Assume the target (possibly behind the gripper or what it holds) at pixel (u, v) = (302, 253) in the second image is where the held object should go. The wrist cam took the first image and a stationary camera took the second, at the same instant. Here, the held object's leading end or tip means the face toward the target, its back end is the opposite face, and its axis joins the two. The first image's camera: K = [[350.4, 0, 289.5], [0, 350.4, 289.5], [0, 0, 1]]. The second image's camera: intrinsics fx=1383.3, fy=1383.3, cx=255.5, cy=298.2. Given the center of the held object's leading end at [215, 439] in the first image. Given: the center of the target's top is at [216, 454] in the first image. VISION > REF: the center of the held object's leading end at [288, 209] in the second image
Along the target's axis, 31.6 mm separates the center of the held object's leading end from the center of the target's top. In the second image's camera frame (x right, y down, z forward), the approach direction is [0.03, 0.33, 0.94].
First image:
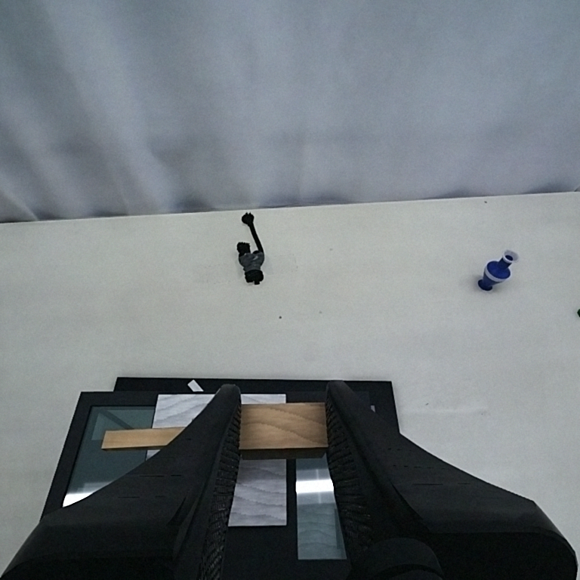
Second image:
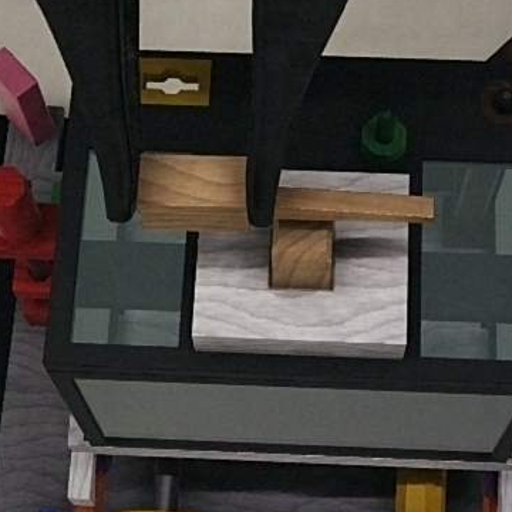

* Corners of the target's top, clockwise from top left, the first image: [157, 393], [286, 393], [287, 526], [130, 528]
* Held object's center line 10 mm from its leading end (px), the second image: [288, 194]
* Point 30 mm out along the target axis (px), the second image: [302, 212]
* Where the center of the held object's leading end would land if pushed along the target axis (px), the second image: [289, 252]
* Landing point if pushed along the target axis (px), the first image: [225, 454]
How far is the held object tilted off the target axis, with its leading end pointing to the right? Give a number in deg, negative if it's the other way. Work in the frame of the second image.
-1
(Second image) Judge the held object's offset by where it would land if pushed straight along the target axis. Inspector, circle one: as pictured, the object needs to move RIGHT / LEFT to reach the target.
Right
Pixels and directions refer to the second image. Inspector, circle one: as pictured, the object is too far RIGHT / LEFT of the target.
Left
